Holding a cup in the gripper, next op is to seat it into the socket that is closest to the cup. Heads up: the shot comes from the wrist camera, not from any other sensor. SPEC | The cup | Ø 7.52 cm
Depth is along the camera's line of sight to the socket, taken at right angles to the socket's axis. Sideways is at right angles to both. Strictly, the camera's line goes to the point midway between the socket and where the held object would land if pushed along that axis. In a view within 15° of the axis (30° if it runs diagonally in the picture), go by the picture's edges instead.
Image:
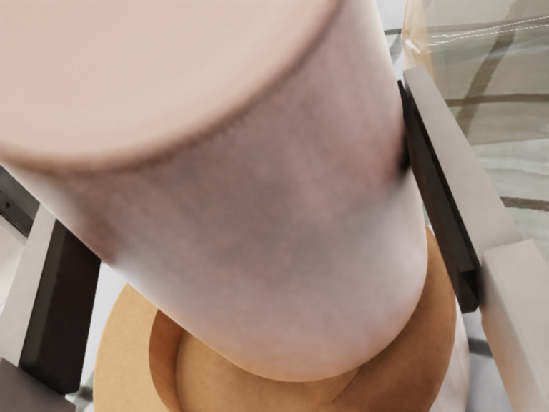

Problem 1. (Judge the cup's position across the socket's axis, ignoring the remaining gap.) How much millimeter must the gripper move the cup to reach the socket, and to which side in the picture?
21 mm to the left
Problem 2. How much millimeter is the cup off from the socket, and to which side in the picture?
21 mm to the right
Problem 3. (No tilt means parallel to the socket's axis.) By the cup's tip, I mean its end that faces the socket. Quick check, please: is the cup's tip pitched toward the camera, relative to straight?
No
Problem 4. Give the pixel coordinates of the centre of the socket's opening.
(257, 312)
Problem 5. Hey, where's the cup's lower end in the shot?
(299, 253)
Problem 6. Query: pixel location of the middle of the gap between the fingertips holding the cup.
(238, 145)
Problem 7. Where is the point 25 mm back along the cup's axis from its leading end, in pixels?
(280, 221)
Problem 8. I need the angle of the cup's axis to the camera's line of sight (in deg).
23 degrees
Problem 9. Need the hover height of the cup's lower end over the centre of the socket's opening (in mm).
14 mm
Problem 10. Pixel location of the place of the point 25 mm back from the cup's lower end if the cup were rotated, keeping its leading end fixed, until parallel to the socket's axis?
(269, 201)
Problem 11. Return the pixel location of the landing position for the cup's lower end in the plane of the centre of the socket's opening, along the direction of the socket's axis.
(313, 278)
